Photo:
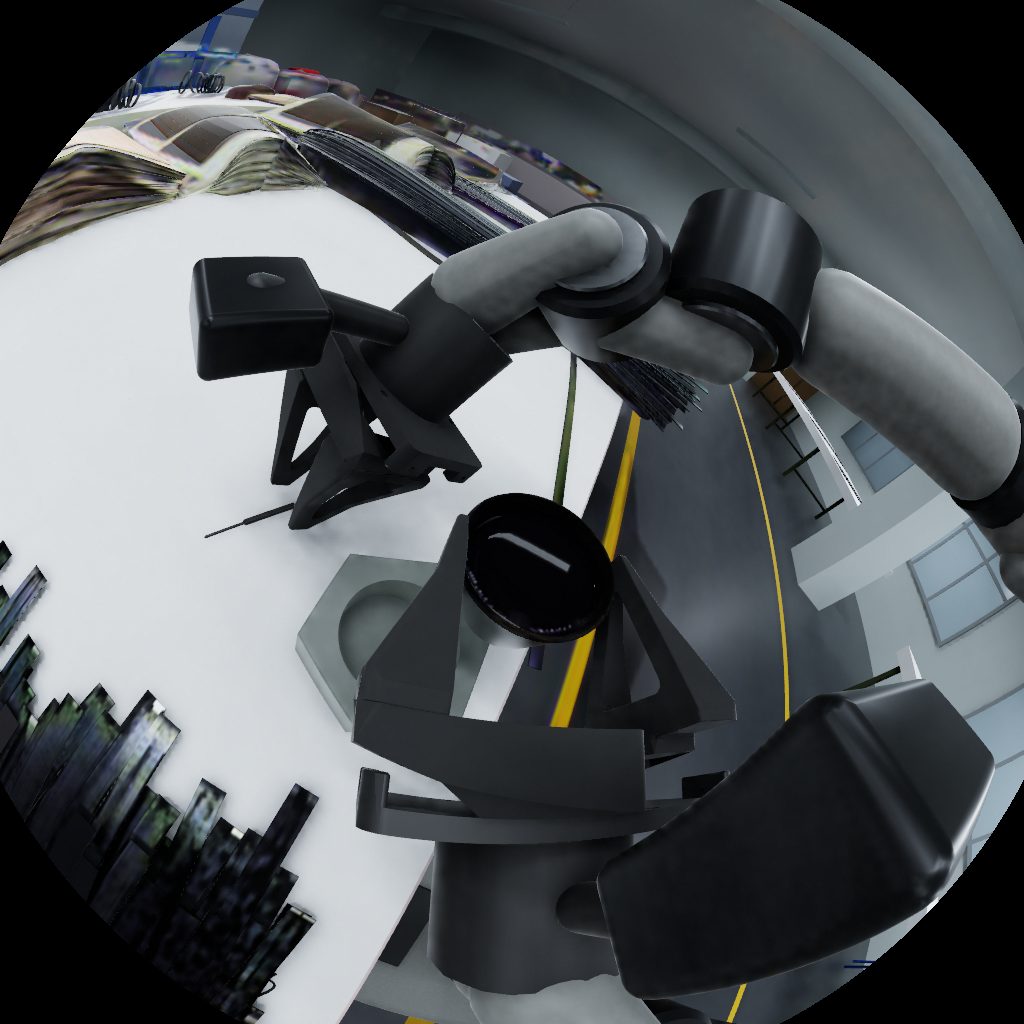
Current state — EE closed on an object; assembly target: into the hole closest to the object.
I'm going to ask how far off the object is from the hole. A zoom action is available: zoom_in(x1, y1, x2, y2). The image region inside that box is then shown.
zoom_in(290, 520, 660, 890)
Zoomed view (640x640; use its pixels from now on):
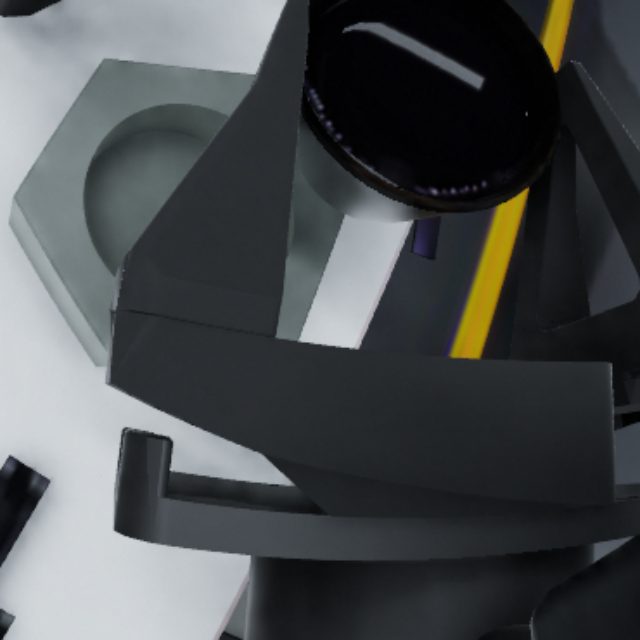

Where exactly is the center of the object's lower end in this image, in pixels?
[372, 147]

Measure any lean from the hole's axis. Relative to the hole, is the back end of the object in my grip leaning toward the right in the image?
No

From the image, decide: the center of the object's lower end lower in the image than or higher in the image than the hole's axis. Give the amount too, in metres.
0.0139 m higher

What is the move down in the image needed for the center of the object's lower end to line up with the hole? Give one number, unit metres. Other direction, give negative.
0.0139

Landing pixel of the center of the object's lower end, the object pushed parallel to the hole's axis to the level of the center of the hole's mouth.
[312, 186]

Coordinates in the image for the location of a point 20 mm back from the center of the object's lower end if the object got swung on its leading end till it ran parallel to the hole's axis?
[413, 119]

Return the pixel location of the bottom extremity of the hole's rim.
[181, 314]

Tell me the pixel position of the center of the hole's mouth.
[193, 205]

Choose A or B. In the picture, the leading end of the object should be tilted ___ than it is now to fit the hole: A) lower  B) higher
B

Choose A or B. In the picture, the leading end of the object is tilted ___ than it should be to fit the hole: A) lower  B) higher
A

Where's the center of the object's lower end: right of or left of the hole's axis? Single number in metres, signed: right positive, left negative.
0.0364

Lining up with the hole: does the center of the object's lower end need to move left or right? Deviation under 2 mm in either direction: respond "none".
Left

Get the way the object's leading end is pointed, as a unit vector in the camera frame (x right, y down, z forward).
[-0.36, 0.61, 0.71]

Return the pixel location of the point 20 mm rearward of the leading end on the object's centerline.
[401, 111]

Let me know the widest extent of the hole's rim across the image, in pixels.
222

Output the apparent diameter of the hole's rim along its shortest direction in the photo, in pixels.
198
